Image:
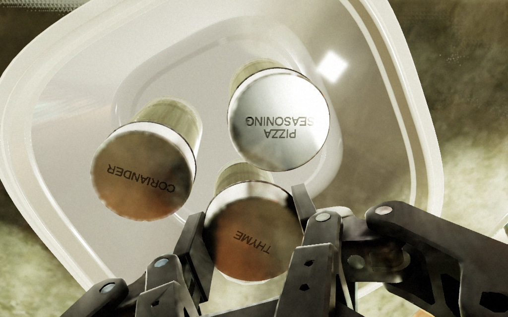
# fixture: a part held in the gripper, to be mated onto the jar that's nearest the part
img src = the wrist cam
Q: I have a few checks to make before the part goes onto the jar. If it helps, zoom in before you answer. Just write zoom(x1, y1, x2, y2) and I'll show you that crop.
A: zoom(140, 47, 410, 317)
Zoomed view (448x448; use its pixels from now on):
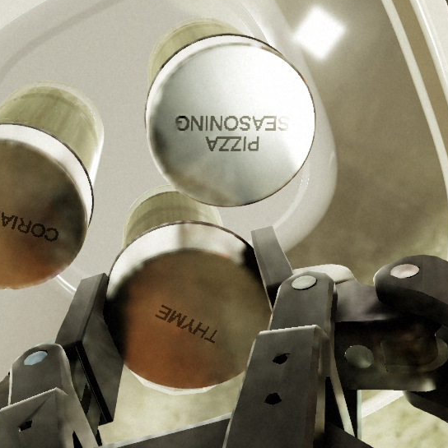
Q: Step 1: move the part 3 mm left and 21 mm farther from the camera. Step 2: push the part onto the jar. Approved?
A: Not yet. Swing the part's back end 4° right and 2° closer to the camera, pivoting on its leading end. Then make that move, and guide it straight on.
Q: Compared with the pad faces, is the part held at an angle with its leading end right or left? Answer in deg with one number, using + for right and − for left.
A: 2
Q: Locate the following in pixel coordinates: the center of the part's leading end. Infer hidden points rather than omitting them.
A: (187, 292)
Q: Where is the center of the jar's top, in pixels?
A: (184, 344)
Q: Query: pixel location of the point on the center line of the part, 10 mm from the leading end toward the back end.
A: (188, 313)
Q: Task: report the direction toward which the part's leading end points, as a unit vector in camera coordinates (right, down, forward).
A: [-0.01, -0.39, 0.92]
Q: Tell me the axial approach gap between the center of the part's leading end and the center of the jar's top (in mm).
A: 5
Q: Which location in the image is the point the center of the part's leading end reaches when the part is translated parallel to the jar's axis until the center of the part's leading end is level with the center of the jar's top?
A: (186, 282)
